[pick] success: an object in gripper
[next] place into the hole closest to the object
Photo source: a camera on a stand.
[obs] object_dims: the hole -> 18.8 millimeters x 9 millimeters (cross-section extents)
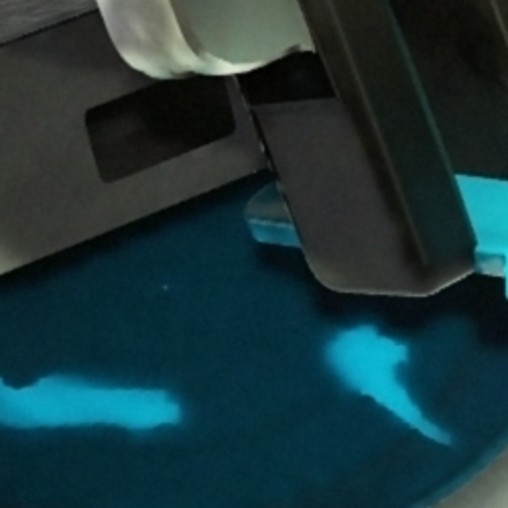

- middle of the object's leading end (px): (271, 196)
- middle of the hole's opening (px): (160, 122)
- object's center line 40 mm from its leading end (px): (477, 222)
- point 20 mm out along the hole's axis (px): (252, 136)
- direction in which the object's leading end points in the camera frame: [-0.55, -0.10, 0.83]
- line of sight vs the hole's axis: 30.4°
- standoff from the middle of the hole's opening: 0.0271 m
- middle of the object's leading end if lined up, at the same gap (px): (286, 142)
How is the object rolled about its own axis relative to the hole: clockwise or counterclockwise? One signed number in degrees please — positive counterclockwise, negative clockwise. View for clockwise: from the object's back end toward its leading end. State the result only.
11.4
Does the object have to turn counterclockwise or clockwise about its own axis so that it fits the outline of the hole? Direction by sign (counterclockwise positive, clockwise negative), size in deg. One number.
-11.4
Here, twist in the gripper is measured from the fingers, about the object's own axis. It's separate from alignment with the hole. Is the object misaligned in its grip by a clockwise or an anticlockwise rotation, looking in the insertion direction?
Anticlockwise
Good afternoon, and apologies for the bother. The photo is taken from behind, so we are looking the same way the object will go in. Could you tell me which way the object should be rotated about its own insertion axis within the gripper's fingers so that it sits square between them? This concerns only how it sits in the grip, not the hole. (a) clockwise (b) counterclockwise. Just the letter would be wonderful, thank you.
a
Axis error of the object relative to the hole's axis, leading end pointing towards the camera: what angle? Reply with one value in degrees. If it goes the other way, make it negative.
-1.3
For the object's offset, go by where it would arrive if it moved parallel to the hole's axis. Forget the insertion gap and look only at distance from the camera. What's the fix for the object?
Move it away from the camera.
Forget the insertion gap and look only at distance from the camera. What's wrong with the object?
Too close to the camera.
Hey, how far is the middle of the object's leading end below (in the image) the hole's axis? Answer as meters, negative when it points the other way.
0.0061
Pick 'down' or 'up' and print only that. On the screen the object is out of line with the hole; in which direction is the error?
down
